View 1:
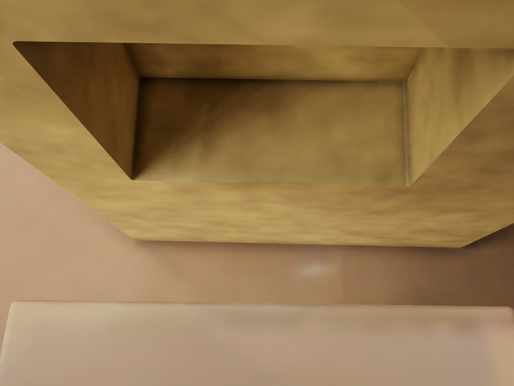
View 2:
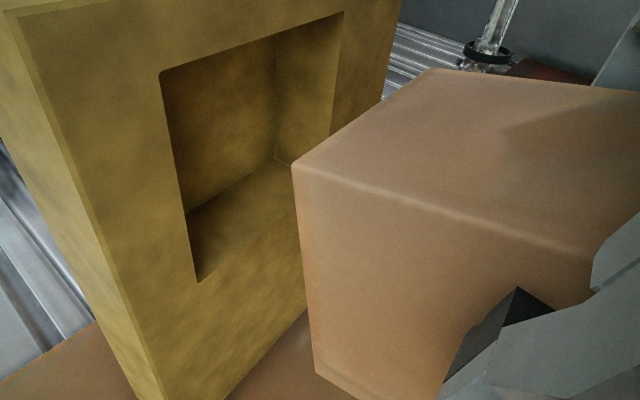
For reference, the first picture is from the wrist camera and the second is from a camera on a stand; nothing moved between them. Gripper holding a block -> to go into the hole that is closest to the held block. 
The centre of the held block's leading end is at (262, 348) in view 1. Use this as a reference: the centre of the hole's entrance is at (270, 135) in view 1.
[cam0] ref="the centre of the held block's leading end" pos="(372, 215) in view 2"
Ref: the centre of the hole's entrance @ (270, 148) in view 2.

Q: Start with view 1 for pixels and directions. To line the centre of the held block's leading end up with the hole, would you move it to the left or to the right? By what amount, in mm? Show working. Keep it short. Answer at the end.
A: Leading end at (262, 348), hole at (270, 135)
Gap along the axis ≈ 34.8 mm
Pushed straight in, it lands at (266, 143)
Its miss has a component of 3.2 px to the left
Scale that way ≈ 5.8 px/mm
Offset = 3.2 / 5.8 = 0.6 mm
Answer: 0.6 mm right
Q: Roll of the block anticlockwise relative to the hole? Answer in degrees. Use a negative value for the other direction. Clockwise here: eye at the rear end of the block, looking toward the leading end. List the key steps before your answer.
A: Across its leading end, its midline runs from (81, 345) to (444, 350)
Matched to the hole, that would run from (81, 345) to (444, 350)
So it's rolled about 0°
Answer: 0
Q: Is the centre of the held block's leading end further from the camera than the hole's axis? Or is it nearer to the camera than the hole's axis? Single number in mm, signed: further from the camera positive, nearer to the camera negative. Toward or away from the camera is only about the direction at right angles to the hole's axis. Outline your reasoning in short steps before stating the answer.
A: View 1: leading end at (262, 348), hole at (270, 135)
View 2: leading end at (372, 215), hole at (270, 148)
Let g be the gap along the axis, d the offset away from view 1's camera, and s the offset to the right in view 1
s ≈ -0.5 mm
In view 1 it looks 34.1 mm out along the axis: 0.94 g + 0.34 d = 34.1
In view 2 it looks 3.3 mm across the axis (down is positive): 0.75 d - 0.66 s = 3.3
Solving: g = 34.8 mm, d = 4.0 mm
Answer: 4.0
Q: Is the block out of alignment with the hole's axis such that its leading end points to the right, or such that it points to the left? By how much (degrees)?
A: 1 degree left
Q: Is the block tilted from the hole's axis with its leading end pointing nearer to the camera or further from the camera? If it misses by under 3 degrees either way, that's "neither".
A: further
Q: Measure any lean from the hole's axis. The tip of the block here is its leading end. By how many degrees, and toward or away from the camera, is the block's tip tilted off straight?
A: 11 degrees, away from the camera.
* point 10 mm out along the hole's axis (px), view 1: (269, 193)
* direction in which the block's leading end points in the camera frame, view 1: [0.02, -0.91, 0.42]
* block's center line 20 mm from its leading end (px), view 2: (450, 242)
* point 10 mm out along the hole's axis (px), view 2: (298, 162)
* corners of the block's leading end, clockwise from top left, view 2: (287, 162), (429, 65), (412, 240), (313, 373)
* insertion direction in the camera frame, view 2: [-0.81, -0.44, 0.39]
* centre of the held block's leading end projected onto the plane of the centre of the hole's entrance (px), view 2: (269, 160)
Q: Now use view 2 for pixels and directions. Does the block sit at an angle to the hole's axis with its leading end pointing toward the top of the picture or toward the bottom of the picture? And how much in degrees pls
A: 9 degrees down
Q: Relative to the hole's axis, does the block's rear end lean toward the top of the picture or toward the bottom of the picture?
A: up
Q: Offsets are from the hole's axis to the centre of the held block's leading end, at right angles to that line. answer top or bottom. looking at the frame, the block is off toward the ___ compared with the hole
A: bottom
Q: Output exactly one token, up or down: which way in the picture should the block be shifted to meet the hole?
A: up
